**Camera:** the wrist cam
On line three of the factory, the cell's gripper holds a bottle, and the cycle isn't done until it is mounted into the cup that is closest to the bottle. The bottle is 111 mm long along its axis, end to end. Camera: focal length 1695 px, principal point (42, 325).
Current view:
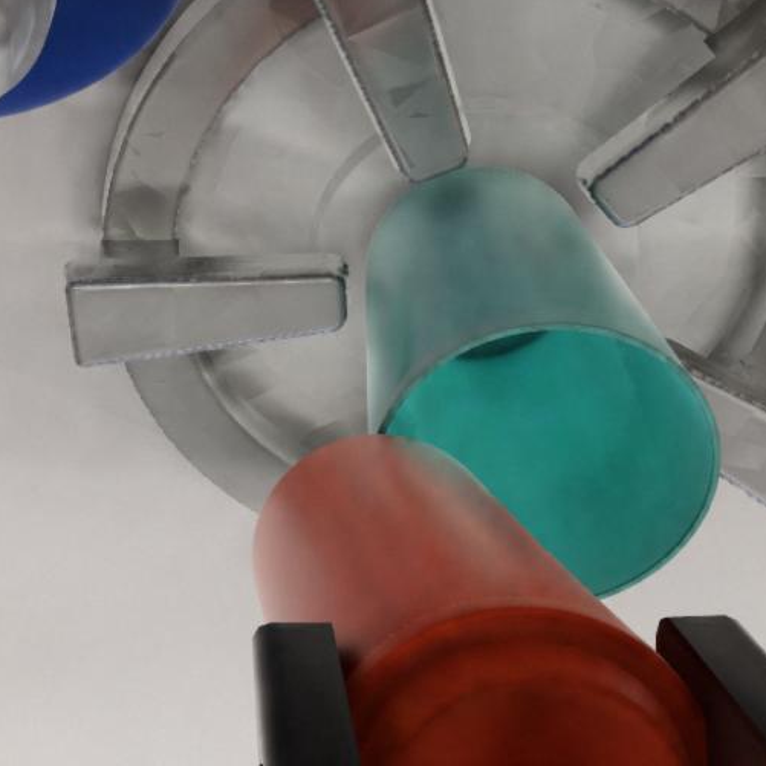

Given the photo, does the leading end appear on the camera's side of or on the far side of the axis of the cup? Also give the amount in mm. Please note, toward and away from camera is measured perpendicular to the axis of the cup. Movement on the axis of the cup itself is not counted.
1.5 mm to the far side
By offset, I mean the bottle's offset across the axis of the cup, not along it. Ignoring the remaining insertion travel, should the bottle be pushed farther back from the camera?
No.
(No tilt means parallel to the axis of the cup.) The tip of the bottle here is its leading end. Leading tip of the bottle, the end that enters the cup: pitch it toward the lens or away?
Toward the lens
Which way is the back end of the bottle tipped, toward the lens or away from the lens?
Toward the lens
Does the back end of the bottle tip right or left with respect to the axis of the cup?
right
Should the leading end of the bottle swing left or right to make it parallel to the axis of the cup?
right
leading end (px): (377, 557)
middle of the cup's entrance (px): (542, 474)
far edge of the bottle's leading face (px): (412, 674)
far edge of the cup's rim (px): (569, 603)
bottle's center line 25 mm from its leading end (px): (407, 607)
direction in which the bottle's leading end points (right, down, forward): [0.05, -0.11, 0.99]
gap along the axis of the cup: 9.3 mm
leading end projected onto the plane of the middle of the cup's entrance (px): (371, 518)
